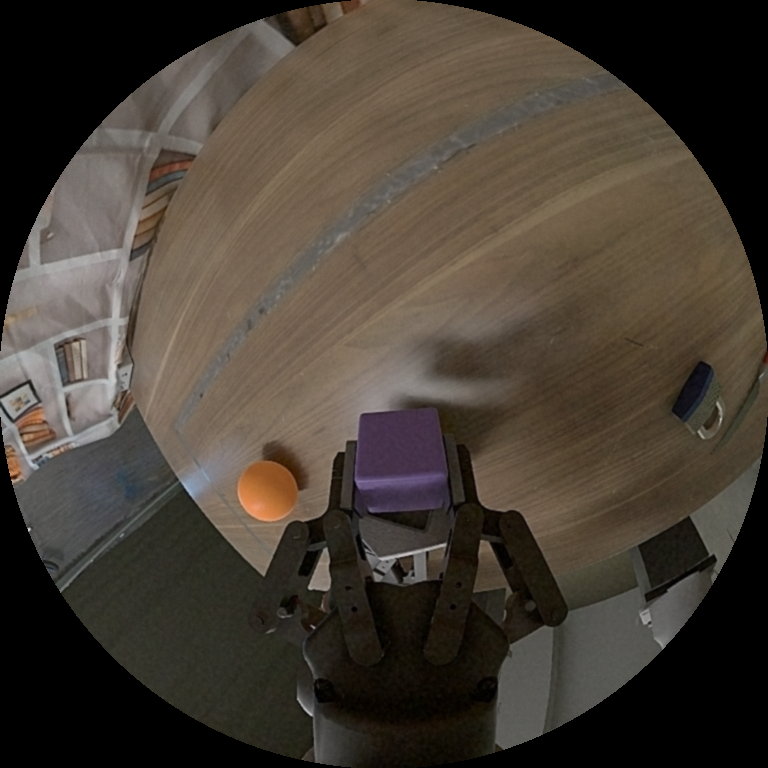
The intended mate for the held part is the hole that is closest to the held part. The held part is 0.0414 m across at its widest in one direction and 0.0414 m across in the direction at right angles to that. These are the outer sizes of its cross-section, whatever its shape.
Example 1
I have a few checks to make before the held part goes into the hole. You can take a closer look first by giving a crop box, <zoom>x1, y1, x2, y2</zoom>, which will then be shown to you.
<zoom>310, 410, 460, 560</zoom>
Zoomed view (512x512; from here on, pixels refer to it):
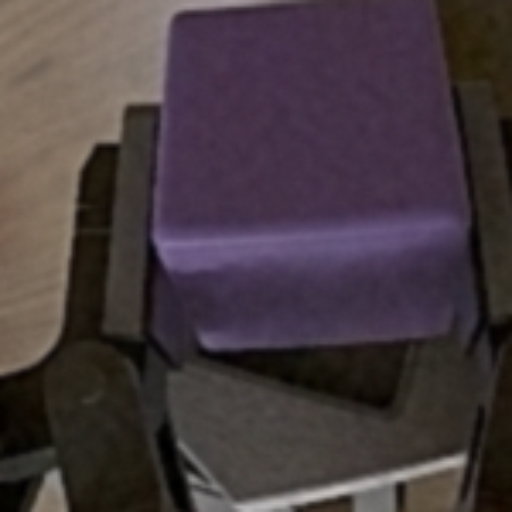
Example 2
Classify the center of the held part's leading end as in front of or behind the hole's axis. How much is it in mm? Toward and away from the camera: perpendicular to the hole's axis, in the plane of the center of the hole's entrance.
Behind, 2.8 mm
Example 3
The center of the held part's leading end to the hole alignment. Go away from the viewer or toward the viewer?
Toward
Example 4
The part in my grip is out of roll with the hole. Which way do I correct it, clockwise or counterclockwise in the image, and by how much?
Clockwise, by 20°.
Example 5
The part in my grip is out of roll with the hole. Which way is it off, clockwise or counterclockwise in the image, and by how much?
Counterclockwise, by 20°.
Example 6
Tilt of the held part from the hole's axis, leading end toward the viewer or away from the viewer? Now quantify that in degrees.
Toward, 7°
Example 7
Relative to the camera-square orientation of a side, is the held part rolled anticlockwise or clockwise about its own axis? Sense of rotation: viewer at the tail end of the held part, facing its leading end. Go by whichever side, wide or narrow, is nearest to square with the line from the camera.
Clockwise
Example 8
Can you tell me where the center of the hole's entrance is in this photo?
[314, 277]
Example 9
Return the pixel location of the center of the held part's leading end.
[321, 240]
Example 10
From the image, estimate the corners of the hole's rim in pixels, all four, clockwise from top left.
[244, 153], [450, 205], [392, 413], [168, 346]
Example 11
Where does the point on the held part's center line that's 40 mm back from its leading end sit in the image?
[305, 108]
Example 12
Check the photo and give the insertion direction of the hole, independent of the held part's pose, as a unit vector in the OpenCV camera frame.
[0.08, 0.65, 0.75]
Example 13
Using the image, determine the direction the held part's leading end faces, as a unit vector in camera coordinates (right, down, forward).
[0.12, 0.74, 0.66]
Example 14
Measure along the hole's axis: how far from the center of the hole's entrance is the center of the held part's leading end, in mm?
12.9 mm
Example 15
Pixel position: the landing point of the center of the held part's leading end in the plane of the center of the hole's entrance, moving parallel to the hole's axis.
[322, 263]
